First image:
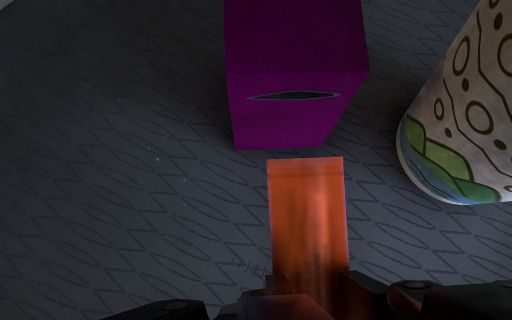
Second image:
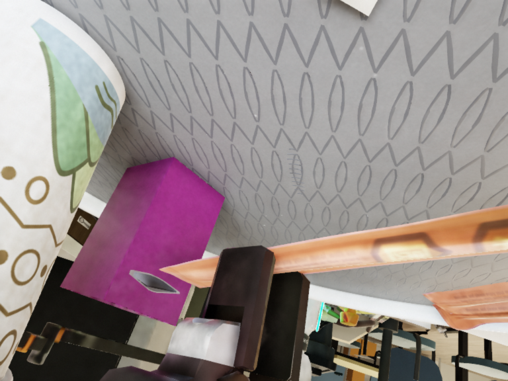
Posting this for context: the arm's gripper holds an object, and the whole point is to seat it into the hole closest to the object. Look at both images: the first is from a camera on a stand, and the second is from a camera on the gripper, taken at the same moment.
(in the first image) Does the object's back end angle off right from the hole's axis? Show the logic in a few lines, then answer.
Leading end at (304, 157)
30 mm back along its center line: (309, 246)
If it were straight, that would be at (312, 248)
The difference has a component of 2.4 px left
At about 3.08 px/mm, that's 2.4 / 3.08 = 0.8 mm
Its back end leans asin(0.8 / 30) = 2° that way, so its leading end points right
So: no

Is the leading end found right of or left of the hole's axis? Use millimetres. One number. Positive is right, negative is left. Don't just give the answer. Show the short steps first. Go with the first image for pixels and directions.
Leading end at (304, 157), hole at (292, 95)
Gap along the axis ≈ 21.2 mm
Pushed straight in, it lands at (299, 100)
Its miss has a component of 6.6 px right
Scale that way ≈ 2.88 px/mm
Offset = 6.6 / 2.88 = 2.3 mm
So: 2.3

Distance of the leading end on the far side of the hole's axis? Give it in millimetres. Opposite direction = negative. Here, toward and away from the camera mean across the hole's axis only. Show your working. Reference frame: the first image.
The first image: leading end at (304, 157), hole at (292, 95)
The second image: leading end at (180, 278), hole at (155, 284)
Let g be the gap along the axis, d the offset away from the first image's camera, and s the offset to the right in the first image
s ≈ 2.3 mm
In the first image it looks 21.2 mm out along the axis: 0.91 g + 0.41 d = 21.2
In the second image it looks -4.5 mm across the axis (down is positive): -1.0 d - 0.03 s = -4.5
Solving: g = 21.3 mm, d = 4.4 mm
So: 4.4

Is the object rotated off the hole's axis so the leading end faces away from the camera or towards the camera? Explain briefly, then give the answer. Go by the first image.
If it were straight, the object would be seen about 75° from end-on
It's seen about 86° from end-on
Its back end leans 86 - 75 = 11° away from the camera, so its leading end points towards the camera
So: towards

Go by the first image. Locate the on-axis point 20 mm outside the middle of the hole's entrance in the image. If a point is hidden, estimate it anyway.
(297, 151)

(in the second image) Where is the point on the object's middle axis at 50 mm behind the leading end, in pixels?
(268, 265)

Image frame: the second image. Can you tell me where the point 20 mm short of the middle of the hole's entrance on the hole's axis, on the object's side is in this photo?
(179, 289)

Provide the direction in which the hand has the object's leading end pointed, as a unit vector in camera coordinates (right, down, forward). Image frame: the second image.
[-0.80, 0.25, 0.55]

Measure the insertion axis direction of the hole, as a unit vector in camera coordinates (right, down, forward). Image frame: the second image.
[-0.76, 0.08, 0.65]

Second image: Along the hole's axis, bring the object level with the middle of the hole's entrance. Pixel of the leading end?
(154, 274)

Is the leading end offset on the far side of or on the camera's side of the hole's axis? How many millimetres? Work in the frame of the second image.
camera's side, 2.1 mm

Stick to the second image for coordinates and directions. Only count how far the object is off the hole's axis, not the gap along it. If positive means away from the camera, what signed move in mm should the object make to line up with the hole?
+2.1 mm
